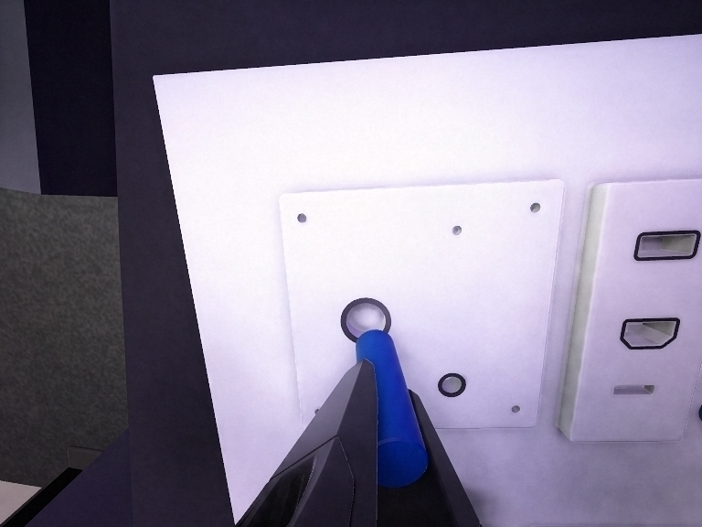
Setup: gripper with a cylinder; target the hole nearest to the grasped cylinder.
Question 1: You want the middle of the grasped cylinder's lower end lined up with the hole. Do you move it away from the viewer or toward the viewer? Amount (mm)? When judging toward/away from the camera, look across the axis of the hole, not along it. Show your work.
Leading end at (374, 346), hole at (365, 321)
Gap along the axis ≈ 5.2 mm
Pushed straight in, it lands at (374, 339)
Its miss has a component of 18.4 px away from the viewer
Scale that way ≈ 2.12 px/mm
Offset = 18.4 / 2.12 = 8.7 mm
=> 8.7 mm toward
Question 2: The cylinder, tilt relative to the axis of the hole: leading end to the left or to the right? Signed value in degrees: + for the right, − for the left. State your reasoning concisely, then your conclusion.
Leading end at (374, 346)
30 mm back along its center line: (384, 402)
If it were straight, that would be at (379, 396)
The difference has a component of 5.0 px to the right
At about 3.24 px/mm, that's 5.0 / 3.24 = 1.5 mm
Its tail end leans asin(1.5 / 30) = 3° that way, so its leading end points to the left
=> -3
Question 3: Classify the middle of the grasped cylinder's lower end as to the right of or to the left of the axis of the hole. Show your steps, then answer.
Leading end at (374, 346), hole at (365, 321)
Gap along the axis ≈ 5.2 mm
Pushed straight in, it lands at (374, 339)
Its miss has a component of 7.1 px to the right
Scale that way ≈ 2.3 px/mm
Offset = 7.1 / 2.3 = 3.1 mm
=> Right
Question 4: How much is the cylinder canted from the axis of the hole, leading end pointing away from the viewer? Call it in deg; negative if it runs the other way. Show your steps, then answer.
If it were straight, the cylinder would be seen about 30° from end-on
It's seen about 34° from end-on
Its tail end leans 34 - 30 = 4° away from the viewer, so its leading end points toward the viewer
=> -4
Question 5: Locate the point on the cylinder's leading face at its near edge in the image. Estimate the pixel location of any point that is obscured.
(373, 328)
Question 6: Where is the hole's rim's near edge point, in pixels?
(364, 302)
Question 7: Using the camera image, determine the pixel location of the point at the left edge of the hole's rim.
(345, 322)
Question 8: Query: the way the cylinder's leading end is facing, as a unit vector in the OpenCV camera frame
[-0.02, -0.29, 0.96]
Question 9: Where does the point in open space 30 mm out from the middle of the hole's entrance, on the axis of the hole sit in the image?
(367, 362)
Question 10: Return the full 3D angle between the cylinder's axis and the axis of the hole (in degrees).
5
